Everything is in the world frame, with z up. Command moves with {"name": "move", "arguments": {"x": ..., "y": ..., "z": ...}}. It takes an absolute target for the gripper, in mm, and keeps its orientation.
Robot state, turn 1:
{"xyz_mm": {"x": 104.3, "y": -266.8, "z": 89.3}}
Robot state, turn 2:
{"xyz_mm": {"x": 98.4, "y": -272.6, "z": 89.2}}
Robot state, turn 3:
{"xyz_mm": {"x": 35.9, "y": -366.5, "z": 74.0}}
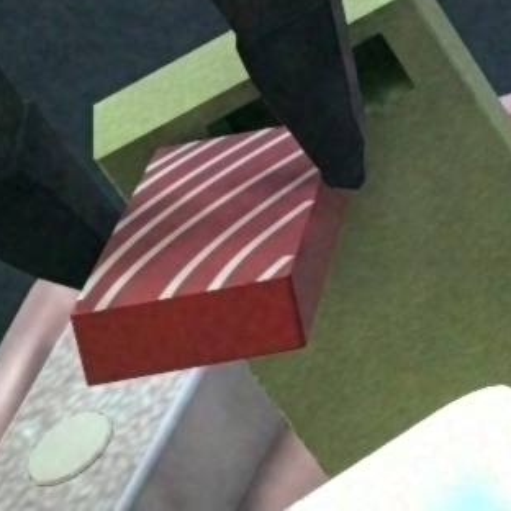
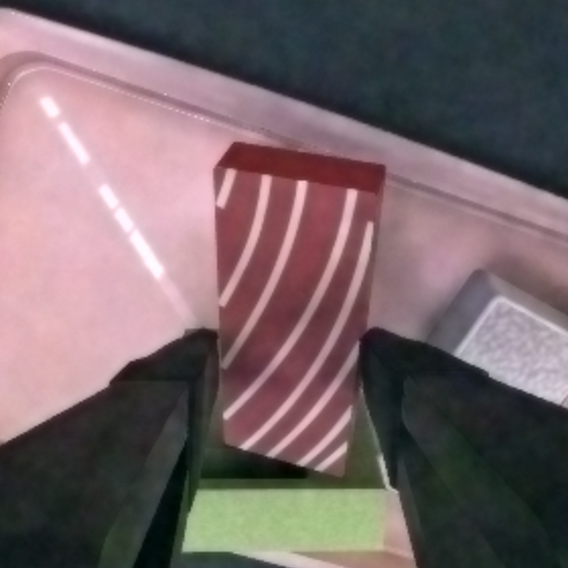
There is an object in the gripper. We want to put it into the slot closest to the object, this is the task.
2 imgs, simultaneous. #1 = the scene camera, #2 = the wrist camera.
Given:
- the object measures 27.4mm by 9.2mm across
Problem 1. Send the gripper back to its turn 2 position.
{"name": "move", "arguments": {"x": 98.4, "y": -272.6, "z": 89.2}}
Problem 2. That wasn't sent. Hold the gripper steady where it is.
{"name": "move", "arguments": {"x": 35.9, "y": -366.5, "z": 74.0}}
